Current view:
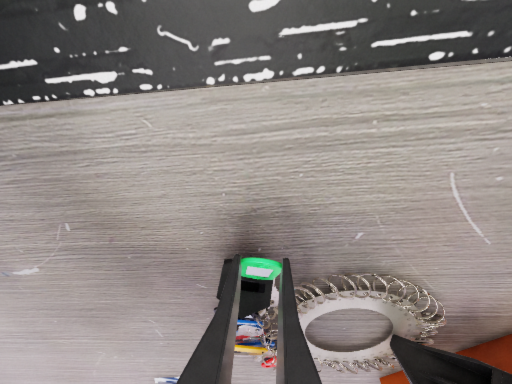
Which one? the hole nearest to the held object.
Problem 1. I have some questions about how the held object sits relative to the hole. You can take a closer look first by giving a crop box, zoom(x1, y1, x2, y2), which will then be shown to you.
zoom(190, 230, 290, 330)
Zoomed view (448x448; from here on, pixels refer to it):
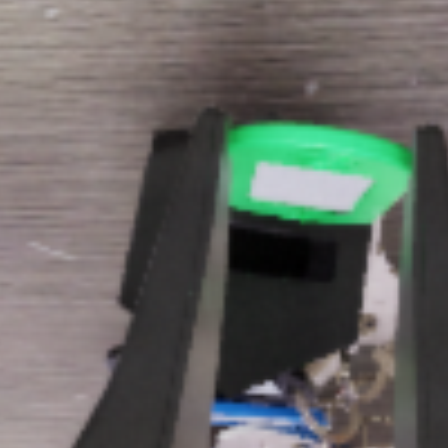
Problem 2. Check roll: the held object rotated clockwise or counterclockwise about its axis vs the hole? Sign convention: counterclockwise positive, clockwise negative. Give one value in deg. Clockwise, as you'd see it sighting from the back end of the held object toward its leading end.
2
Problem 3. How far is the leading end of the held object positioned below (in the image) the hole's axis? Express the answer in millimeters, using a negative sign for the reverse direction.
-5.2
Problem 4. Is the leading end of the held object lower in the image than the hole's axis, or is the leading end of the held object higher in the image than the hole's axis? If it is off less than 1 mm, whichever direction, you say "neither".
Higher
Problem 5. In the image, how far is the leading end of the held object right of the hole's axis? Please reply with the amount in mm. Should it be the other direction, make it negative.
4.9
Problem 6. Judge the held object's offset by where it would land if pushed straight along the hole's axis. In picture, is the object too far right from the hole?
Yes
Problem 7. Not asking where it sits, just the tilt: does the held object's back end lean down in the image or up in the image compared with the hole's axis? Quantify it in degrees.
Up, 7°
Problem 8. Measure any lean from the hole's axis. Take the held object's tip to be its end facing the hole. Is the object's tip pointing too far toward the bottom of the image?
Yes
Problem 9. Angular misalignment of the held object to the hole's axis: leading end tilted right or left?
Right
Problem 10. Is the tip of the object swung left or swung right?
It's swung right.
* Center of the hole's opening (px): (251, 248)
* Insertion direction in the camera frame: [-0.13, 0.34, 0.93]
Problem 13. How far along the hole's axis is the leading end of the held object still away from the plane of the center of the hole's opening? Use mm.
Hard to tell when looking along the axis: probably 6 to 25 mm. A side view would settle it.
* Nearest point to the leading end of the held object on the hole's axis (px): (259, 248)
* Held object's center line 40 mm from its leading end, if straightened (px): (339, 199)
